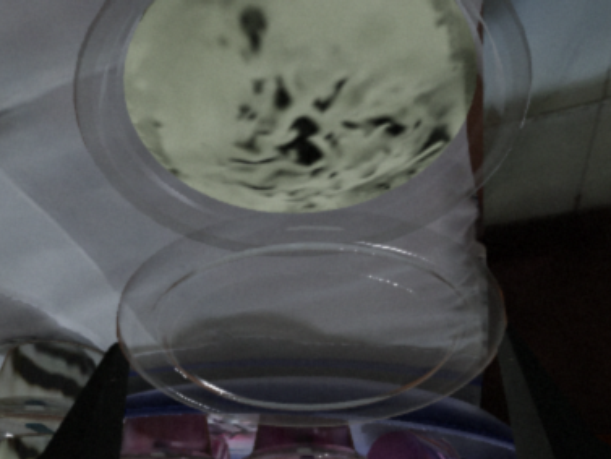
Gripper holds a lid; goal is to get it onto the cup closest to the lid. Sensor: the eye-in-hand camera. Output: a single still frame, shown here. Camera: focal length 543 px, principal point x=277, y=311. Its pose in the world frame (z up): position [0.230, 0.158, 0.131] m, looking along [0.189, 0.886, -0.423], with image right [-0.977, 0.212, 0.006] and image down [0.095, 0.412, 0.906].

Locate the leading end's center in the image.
x=307, y=340

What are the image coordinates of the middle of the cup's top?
x=299, y=148

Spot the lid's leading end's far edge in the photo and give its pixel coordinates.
x=309, y=414

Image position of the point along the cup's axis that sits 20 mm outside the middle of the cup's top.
x=302, y=240

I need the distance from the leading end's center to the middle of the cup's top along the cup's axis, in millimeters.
26 mm

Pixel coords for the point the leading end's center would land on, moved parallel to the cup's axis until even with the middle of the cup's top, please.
x=304, y=241

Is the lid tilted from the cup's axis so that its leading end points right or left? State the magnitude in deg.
Right, 1°

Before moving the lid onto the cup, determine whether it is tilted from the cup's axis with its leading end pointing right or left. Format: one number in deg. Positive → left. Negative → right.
-1

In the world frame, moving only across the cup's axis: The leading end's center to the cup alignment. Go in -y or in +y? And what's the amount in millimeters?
-y, 32 mm

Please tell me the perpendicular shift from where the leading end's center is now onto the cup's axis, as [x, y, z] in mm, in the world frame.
[-4.4, -31.6, 0.0]

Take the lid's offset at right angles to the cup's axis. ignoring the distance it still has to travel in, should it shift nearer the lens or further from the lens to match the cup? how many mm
nearer the lens, 32 mm

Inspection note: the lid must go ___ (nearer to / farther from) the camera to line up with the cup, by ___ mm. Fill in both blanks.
Nearer to, 32 mm

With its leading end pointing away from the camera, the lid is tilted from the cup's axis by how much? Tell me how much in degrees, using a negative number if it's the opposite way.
9

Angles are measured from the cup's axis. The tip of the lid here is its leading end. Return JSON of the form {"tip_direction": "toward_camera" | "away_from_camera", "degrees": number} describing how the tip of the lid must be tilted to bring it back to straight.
{"tip_direction": "toward_camera", "degrees": 9}
